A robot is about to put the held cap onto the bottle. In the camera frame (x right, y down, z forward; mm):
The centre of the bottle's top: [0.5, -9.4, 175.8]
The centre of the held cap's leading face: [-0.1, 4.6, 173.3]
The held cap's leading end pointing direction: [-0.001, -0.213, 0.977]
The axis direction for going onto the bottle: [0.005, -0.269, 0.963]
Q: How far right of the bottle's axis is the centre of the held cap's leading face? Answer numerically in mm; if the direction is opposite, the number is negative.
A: 0
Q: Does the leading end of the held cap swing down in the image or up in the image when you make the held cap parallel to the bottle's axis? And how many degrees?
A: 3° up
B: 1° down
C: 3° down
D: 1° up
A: A
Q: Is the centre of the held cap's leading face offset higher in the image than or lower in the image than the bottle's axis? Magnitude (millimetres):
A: Lower, 13 mm
